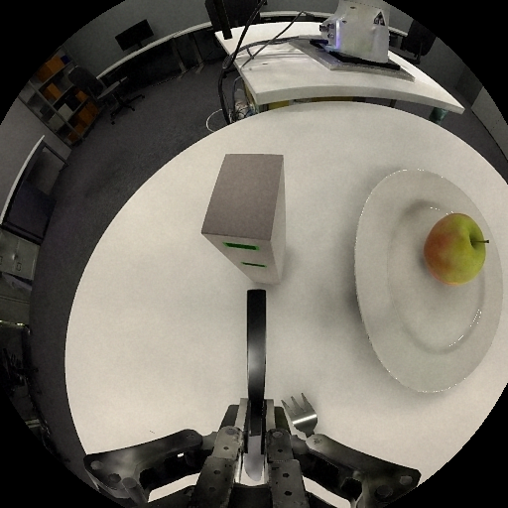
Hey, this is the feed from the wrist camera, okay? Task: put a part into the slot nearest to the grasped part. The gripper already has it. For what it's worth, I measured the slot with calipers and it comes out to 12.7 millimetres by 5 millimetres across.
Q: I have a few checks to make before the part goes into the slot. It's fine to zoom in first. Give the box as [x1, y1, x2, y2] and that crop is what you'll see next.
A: [180, 250, 310, 380]
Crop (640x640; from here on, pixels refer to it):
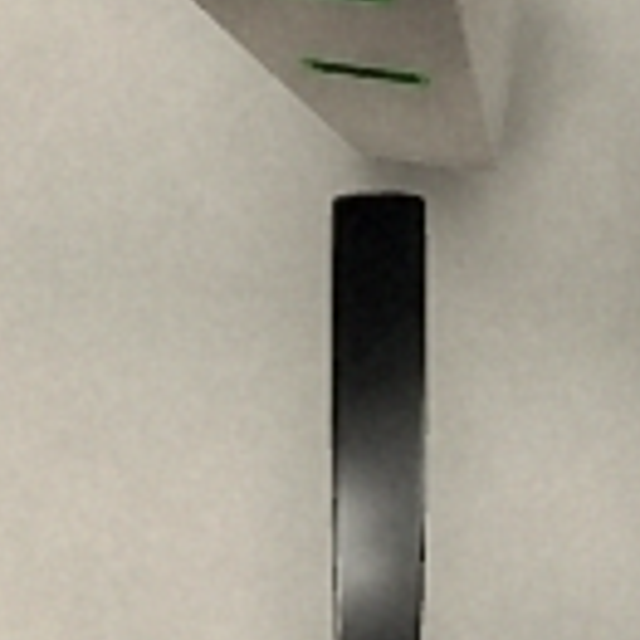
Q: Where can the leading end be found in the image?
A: [378, 193]
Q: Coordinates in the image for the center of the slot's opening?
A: [365, 72]
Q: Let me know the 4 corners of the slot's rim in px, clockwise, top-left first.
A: [308, 60], [416, 75], [420, 84], [317, 70]
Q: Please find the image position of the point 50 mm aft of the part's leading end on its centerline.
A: [375, 574]
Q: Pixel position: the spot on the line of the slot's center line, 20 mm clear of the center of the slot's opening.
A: [334, 240]
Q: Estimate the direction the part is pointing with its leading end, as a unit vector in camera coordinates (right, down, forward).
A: [0.01, -1.00, 0.06]
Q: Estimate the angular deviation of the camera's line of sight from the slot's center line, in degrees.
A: 78.3°
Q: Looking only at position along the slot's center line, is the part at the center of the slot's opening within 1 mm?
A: No
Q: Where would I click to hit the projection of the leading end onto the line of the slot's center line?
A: [344, 186]
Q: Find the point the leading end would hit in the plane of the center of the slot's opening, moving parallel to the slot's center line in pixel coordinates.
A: [397, 82]
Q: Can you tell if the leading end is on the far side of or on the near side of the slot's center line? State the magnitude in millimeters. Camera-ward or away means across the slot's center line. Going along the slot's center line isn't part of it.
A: Hard to tell from this view: probably between 5.0 mm to the near side and 8.0 mm to the far side. A closer look or another angle would help.
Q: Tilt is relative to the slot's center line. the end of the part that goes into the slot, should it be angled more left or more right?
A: right
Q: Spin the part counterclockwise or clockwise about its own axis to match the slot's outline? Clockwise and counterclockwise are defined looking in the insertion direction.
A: Counterclockwise
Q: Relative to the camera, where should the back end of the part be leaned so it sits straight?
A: Toward the camera
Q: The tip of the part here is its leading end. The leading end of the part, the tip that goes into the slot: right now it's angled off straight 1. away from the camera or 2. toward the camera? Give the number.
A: 2
